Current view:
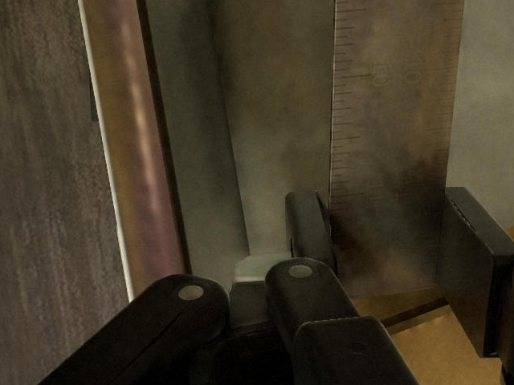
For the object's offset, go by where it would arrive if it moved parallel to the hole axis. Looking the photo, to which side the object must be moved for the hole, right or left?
Right
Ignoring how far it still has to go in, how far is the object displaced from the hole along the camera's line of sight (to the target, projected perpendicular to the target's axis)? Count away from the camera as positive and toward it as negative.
-4.2 mm
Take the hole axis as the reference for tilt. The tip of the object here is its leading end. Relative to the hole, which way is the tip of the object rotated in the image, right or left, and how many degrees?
Left, 15 degrees
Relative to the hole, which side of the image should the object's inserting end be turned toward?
Right
